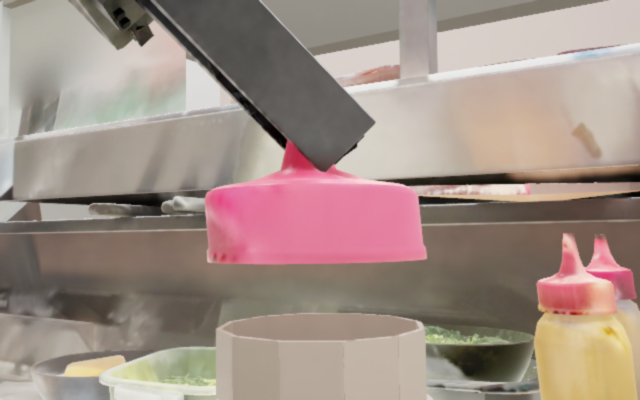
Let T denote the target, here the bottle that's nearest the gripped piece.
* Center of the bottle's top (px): [321, 324]
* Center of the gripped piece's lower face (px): [317, 259]
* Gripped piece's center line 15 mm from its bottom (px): [316, 206]
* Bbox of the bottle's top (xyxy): [217, 312, 425, 341]
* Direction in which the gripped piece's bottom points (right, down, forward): [0.02, 1.00, -0.06]
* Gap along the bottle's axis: 16.8 mm
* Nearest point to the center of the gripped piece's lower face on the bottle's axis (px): [320, 261]
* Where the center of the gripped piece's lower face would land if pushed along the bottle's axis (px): [317, 320]
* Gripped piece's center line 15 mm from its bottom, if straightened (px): [316, 206]
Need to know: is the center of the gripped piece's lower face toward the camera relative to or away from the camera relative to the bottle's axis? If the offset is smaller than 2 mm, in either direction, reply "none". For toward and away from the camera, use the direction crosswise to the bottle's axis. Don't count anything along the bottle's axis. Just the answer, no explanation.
Away
